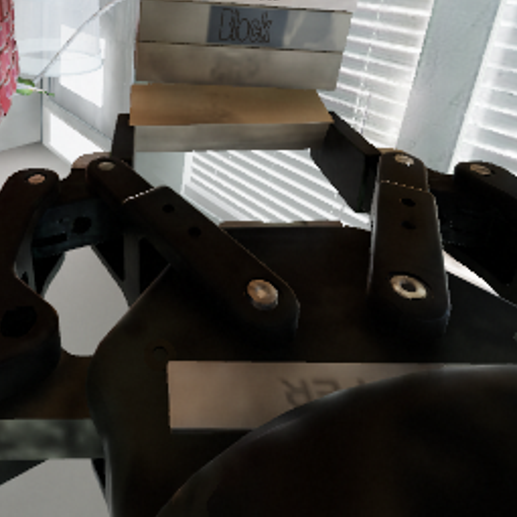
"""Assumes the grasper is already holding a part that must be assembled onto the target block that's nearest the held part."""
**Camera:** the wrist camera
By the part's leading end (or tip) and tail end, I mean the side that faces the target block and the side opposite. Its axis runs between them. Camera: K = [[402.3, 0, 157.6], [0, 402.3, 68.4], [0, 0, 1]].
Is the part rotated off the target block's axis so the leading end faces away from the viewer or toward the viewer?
Toward
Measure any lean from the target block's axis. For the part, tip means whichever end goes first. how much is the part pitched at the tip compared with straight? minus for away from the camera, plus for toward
+21°
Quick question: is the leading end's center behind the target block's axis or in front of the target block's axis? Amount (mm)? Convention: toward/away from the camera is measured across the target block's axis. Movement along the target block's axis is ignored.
Can't tell exactly from this view: probably between 13 mm in front and 1 mm in front. A closer look or another angle would help.
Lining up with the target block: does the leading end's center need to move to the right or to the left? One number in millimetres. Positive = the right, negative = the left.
0
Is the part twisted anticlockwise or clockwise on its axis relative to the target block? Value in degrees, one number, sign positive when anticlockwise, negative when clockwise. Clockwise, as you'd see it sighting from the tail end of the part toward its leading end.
3
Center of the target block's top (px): (229,76)
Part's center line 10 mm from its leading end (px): (224,120)
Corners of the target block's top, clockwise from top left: (132,63), (306,72), (337,91), (134,82)
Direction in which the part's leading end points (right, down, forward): [0.01, -0.81, -0.59]
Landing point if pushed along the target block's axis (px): (230,80)
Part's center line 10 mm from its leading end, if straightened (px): (223,125)
